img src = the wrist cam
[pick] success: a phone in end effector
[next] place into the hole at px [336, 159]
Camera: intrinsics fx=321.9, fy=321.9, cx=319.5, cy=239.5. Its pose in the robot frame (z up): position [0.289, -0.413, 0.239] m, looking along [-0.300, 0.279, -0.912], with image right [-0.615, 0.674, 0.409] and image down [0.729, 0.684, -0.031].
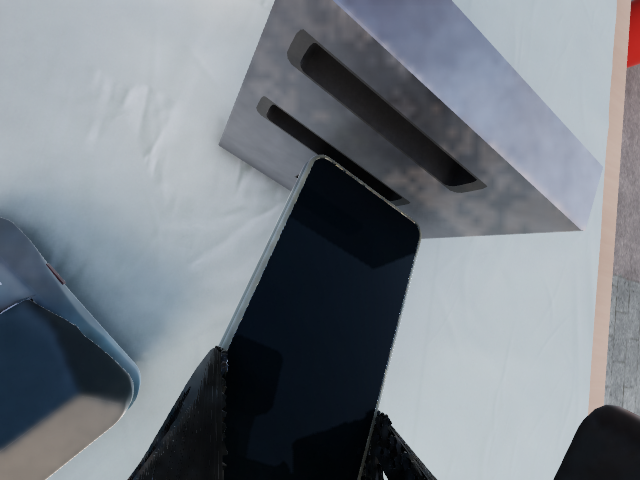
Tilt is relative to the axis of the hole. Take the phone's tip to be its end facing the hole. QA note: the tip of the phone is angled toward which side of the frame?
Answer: Left

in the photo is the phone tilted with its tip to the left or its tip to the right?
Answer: left

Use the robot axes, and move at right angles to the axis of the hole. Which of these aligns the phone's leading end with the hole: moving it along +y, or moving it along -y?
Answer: -y

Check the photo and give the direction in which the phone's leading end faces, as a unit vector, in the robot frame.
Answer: [-0.95, -0.24, -0.20]

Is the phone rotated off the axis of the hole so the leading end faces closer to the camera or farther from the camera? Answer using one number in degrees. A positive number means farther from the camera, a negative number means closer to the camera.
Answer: 10.8

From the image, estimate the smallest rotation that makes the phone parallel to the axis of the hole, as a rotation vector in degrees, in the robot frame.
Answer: [-3, 11, 0]

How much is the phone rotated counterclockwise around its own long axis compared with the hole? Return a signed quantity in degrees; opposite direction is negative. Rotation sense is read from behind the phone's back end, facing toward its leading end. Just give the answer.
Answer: -1.3

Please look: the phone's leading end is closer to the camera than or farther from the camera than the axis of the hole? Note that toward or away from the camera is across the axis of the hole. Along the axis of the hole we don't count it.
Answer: farther

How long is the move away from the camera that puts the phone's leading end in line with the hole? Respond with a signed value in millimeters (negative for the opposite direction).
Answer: -6.5
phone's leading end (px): (370, 192)
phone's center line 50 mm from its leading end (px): (341, 274)
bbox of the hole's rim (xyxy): [267, 104, 399, 201]
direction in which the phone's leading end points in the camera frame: [0.34, -0.85, 0.40]
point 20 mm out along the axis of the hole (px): (320, 190)
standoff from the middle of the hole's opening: 6.2 mm
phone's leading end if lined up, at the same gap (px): (331, 168)
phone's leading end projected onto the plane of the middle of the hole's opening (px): (374, 183)
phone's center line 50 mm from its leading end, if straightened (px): (332, 274)
